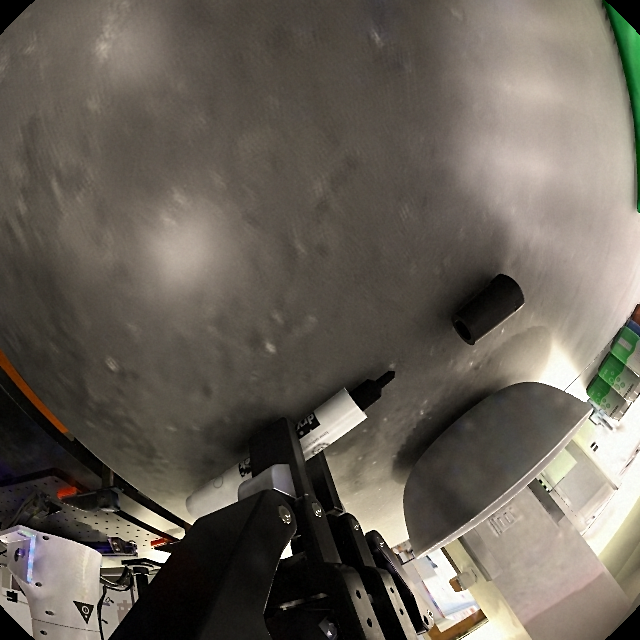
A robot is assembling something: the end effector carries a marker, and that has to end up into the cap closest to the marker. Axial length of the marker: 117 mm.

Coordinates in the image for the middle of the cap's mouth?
(462, 330)

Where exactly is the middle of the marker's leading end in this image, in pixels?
(395, 371)

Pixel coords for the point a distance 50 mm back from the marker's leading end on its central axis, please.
(301, 442)

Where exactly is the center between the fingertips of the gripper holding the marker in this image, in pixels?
(284, 441)

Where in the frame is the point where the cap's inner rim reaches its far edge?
(459, 332)

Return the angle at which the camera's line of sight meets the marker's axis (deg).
83 degrees

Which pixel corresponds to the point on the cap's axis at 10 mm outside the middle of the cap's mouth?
(445, 343)

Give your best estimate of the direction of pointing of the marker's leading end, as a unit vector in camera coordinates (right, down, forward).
[0.79, -0.61, 0.03]

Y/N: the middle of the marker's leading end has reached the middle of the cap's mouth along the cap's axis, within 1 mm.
No

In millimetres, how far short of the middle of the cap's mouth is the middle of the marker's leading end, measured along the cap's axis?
34 mm

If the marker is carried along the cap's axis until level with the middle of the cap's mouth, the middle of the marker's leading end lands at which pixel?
(457, 325)

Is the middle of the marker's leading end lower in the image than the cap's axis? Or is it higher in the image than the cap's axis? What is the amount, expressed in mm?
Higher, 3 mm

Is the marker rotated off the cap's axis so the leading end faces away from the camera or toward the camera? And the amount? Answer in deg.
Away, 1 degree

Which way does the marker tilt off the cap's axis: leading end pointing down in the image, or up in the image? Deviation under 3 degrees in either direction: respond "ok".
Up

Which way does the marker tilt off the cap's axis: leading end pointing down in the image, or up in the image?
Up
